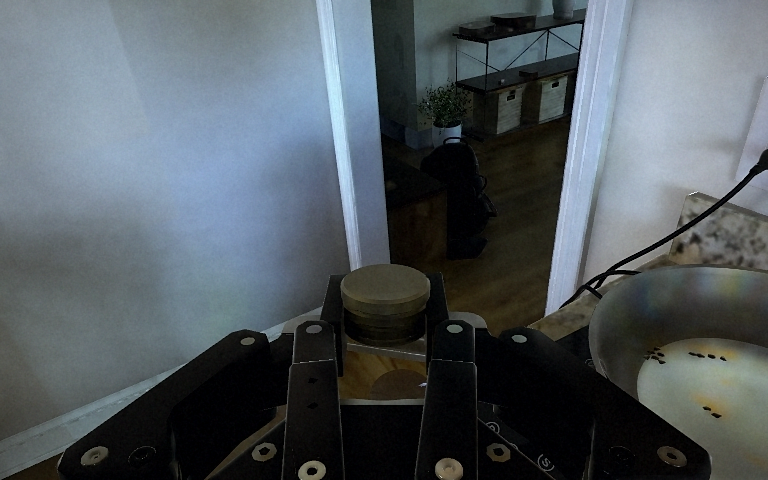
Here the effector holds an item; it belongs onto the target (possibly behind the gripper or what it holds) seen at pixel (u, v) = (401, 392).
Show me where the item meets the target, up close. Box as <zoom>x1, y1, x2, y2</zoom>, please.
<zoom>270, 230, 520, 480</zoom>
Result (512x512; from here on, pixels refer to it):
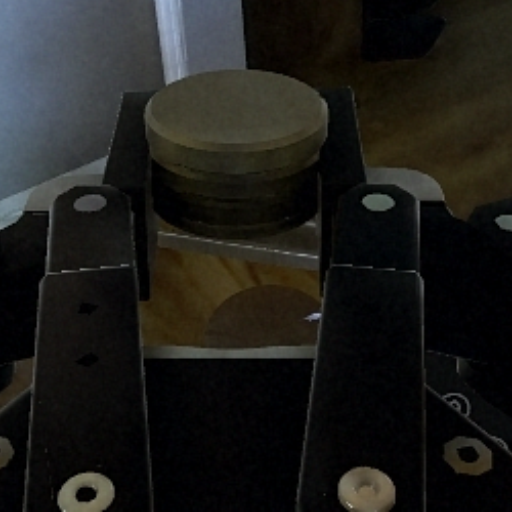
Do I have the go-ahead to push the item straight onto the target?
Not yet. Swing the item's top 4° left and 11° towards the camera, pivoting on its leading end. Shift the item 4 mm right and 1 mm towards the camera. Then guide it straight on.
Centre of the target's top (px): (269, 333)
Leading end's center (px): (237, 191)
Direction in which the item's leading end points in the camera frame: [0.01, 0.94, 0.35]
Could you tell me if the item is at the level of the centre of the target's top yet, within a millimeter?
No
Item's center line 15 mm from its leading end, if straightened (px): (231, 123)
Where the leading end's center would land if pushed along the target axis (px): (249, 332)
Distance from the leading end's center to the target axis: 4 mm
